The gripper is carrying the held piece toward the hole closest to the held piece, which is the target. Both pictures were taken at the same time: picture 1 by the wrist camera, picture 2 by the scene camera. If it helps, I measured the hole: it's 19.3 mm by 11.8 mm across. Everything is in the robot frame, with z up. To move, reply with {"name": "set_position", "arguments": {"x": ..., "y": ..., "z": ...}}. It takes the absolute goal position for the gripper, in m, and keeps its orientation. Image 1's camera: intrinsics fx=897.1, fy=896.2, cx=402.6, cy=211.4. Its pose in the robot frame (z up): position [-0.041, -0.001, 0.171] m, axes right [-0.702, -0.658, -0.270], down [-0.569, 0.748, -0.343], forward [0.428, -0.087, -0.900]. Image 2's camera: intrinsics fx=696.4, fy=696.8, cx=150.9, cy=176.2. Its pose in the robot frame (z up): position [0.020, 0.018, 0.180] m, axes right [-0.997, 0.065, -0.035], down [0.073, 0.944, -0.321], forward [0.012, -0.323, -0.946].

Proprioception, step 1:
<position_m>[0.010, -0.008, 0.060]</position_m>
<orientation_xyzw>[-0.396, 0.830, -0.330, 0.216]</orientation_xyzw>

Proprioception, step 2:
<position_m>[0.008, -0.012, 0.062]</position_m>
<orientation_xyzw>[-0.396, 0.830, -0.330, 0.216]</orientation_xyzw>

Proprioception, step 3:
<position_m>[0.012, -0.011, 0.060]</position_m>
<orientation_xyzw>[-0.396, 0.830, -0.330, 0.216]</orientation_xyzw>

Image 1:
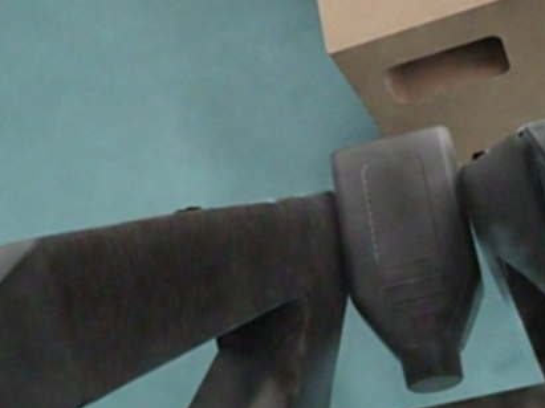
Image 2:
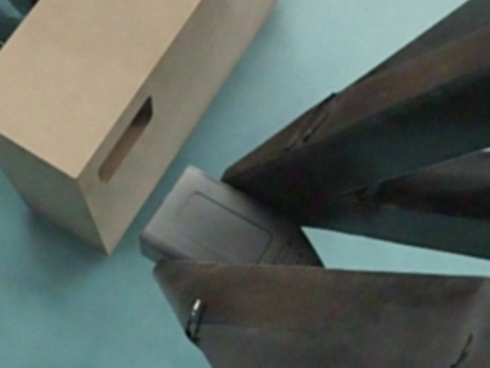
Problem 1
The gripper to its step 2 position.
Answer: {"name": "set_position", "arguments": {"x": 0.008, "y": -0.012, "z": 0.062}}
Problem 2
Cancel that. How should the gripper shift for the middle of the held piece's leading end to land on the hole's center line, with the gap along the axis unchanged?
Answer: {"name": "set_position", "arguments": {"x": 0.006, "y": -0.019, "z": 0.053}}
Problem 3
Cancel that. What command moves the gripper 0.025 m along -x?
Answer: {"name": "set_position", "arguments": {"x": -0.013, "y": -0.011, "z": 0.060}}
